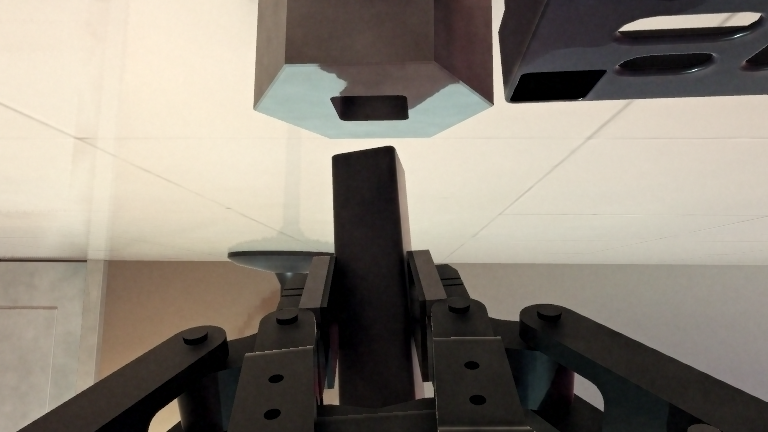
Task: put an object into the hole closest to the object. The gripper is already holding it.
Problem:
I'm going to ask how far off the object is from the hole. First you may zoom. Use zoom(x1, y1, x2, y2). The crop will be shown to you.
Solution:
zoom(190, 20, 570, 400)
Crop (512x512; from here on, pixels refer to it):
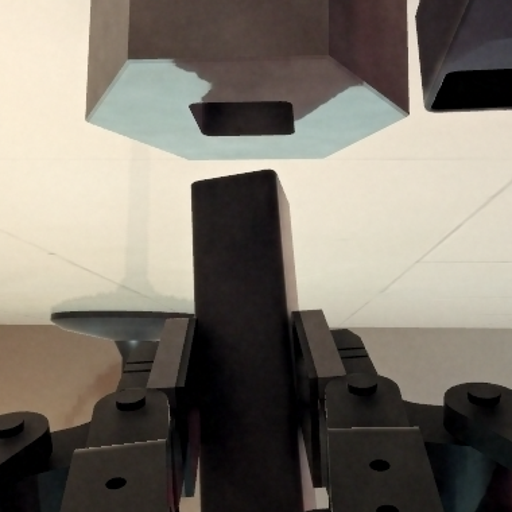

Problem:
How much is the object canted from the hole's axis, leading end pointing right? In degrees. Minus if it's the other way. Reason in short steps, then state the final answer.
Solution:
Leading end at (241, 194)
50 mm back along its center line: (253, 391)
If it were straight, that would be at (238, 396)
The difference has a component of 14.2 px right
At about 4.29 px/mm, that's 14.2 / 4.29 = 3.3 mm
Its rear end leans asin(3.3 / 50) = 4° that way, so its leading end points left
Final answer: -4

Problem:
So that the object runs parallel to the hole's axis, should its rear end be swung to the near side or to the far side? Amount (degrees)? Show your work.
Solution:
If it were straight, the object would be seen about 76° from end-on
It's seen about 62° from end-on
Its rear end leans 76 - 62 = 14° to the near side, so its leading end points to the far side
Final answer: far side, 14 degrees

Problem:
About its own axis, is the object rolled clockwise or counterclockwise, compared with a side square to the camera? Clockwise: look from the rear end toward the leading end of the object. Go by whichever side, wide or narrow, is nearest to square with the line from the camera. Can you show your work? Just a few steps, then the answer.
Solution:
Across its leading end, its midline runs from (201, 201) to (283, 187)
Square to the camera, that would run from (199, 197) to (283, 192)
So it's rolled about 12° counterclockwise
Final answer: counterclockwise

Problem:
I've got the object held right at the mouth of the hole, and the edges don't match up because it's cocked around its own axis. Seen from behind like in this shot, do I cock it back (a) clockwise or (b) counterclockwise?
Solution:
a

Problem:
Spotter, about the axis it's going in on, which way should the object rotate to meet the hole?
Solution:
Clockwise

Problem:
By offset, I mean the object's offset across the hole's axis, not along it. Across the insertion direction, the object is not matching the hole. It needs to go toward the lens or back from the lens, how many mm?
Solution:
Back from the lens, 4.6 mm.

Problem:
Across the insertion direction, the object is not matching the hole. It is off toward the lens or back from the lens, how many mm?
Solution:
Toward the lens, 4.6 mm.

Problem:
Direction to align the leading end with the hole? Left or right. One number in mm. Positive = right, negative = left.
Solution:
0.4

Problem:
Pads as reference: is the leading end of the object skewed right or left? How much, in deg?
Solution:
0 degrees

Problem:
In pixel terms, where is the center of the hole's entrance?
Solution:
(244, 120)

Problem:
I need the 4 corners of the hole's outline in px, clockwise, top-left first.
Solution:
(186, 102), (292, 100), (295, 135), (203, 136)

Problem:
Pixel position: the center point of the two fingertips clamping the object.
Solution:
(247, 367)

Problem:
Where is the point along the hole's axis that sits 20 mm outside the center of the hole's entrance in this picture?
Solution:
(243, 194)

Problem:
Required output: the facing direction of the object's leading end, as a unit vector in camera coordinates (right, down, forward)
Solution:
[-0.06, -0.92, 0.39]

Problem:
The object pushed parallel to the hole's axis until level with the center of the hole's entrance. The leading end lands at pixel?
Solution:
(242, 113)

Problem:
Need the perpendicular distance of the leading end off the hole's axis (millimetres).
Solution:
4.6 mm
